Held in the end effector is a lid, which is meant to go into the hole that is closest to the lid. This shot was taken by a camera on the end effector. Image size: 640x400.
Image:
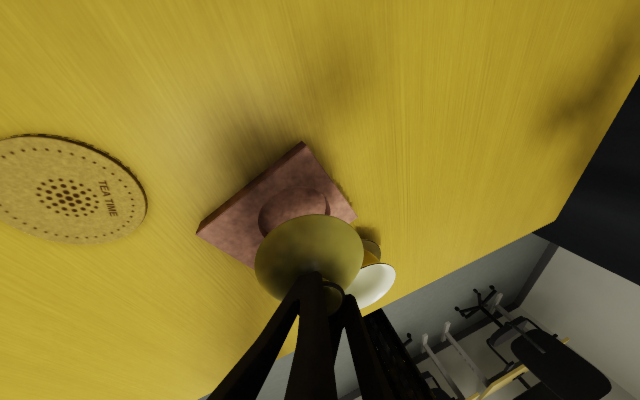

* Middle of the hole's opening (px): (296, 219)
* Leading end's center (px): (311, 262)
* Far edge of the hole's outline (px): (305, 244)
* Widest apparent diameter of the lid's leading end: 110 px
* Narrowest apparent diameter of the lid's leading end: 86 px
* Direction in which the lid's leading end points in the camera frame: [-0.19, -0.37, 0.91]
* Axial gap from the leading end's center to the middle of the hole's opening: 77 mm
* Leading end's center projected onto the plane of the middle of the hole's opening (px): (292, 207)
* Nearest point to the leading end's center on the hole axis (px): (316, 276)
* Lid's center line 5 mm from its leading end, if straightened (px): (313, 267)
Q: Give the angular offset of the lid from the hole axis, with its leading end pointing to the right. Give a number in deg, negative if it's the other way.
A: 4.7
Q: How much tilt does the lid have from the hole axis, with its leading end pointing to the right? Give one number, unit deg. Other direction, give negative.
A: 4.7
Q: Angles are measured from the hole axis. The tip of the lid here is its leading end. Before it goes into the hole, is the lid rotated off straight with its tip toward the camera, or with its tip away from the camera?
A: It's rotated with its tip away from the camera.
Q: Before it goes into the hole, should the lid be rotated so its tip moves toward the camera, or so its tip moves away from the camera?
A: It should be rotated so its tip moves toward the camera.
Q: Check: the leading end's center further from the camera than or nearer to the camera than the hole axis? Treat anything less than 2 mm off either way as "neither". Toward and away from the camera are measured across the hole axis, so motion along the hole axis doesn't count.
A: Nearer
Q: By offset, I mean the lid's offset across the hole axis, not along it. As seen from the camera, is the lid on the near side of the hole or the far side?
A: near
